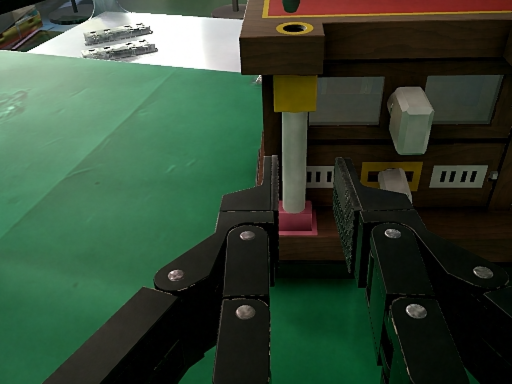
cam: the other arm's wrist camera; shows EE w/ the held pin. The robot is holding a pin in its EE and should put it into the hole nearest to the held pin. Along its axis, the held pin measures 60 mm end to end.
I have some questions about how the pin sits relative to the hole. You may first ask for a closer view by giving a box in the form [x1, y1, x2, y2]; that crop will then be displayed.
[220, 0, 320, 100]
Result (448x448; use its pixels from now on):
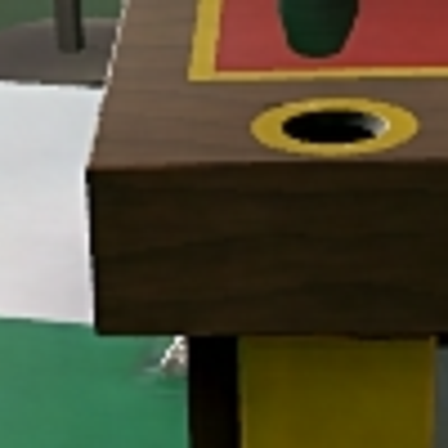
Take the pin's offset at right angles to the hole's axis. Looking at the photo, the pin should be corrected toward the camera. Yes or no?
No
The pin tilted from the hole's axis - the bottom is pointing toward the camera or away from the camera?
away
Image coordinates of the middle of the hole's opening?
[334, 126]
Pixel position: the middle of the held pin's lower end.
[315, 49]
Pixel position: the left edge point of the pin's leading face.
[282, 47]
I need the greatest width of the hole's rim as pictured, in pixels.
93 px
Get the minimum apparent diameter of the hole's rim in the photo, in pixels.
31 px
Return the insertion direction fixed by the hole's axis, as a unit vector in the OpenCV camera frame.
[0.04, 0.79, 0.61]
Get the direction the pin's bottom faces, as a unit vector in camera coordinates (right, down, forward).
[-0.01, 0.73, 0.69]
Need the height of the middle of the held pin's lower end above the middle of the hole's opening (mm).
7.6 mm
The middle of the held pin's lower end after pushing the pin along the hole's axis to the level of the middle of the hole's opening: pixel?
[315, 151]
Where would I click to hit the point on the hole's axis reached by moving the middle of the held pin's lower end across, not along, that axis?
[335, 25]
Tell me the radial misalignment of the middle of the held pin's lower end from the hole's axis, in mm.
6.0 mm
